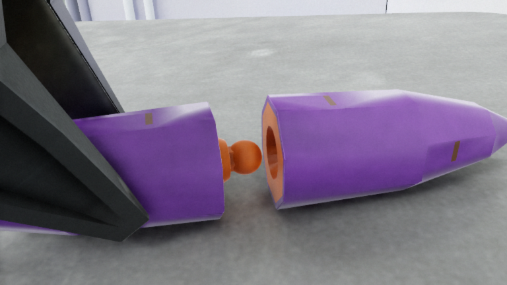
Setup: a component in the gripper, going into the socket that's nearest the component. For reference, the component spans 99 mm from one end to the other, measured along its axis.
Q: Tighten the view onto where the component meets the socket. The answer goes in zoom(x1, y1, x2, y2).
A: zoom(140, 60, 320, 240)
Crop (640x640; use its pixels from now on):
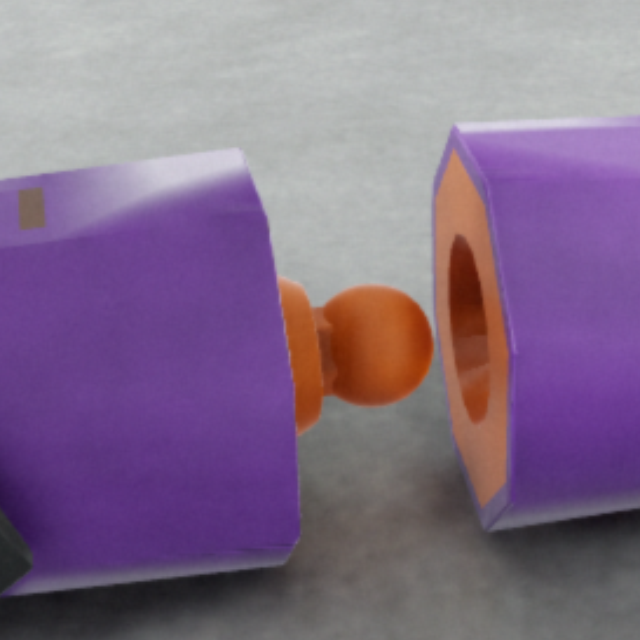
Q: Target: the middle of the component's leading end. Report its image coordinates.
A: [431, 338]
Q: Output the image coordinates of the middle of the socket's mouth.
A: [469, 329]
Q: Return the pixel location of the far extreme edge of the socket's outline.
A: [453, 331]
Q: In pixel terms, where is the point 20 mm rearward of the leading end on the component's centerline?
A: [207, 365]
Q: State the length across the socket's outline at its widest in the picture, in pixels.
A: 187
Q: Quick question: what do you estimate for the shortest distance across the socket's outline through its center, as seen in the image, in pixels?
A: 34
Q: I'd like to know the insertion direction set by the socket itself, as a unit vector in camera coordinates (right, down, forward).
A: [0.98, -0.11, 0.14]
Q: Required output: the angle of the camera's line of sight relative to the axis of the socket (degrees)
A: 80
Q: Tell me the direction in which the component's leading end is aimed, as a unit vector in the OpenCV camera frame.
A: [0.97, -0.11, 0.20]
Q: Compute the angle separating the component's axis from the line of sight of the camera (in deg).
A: 78
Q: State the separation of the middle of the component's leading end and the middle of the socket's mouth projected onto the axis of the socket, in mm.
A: 3.4
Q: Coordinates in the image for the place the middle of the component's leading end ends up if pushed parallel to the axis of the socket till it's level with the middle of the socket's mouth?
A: [469, 333]
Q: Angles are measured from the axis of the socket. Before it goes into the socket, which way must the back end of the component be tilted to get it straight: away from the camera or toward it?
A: The back end must be tilted 3° away from the camera.
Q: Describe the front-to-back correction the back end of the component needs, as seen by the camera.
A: Leaning away from the camera
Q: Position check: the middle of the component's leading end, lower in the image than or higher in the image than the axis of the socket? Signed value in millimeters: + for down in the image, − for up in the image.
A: 0.4
